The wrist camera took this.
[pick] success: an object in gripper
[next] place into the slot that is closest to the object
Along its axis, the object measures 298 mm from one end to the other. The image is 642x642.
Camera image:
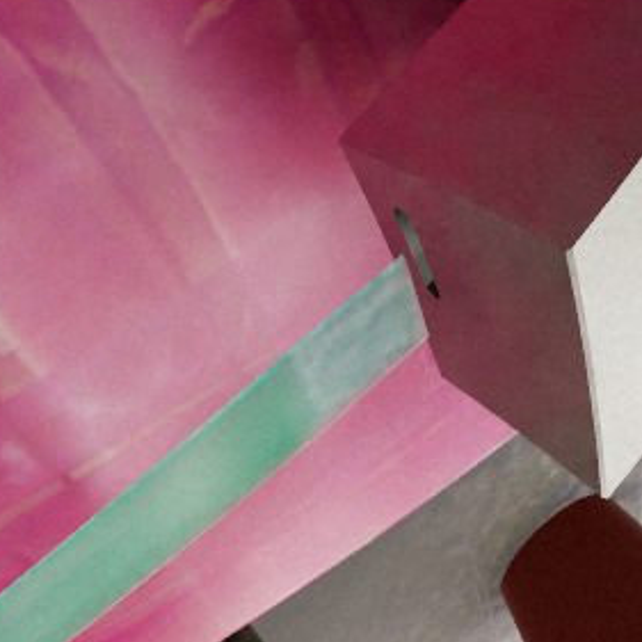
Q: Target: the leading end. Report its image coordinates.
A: (416, 297)

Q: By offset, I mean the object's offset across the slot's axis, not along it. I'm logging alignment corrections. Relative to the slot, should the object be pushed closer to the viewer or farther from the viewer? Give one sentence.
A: It should be pushed farther from the viewer.

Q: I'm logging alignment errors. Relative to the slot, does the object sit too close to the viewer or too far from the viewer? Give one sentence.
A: It sits too close to the viewer.

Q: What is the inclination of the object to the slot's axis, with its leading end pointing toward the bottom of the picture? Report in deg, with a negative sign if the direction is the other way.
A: 4

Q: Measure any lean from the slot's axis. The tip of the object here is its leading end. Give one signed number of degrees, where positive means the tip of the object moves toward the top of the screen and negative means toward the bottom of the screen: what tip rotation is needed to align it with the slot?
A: 4

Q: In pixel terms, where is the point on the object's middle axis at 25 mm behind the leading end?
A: (273, 428)

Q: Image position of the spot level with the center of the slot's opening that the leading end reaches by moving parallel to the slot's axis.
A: (446, 264)

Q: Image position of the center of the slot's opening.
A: (419, 256)

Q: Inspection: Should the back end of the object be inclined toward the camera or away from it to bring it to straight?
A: The back end should be inclined 2° away from the camera.

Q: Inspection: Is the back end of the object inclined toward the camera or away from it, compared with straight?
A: The back end is inclined 2° toward the camera.

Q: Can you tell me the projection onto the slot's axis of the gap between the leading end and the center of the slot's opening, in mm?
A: 6 mm

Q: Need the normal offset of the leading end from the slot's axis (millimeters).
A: 6 mm
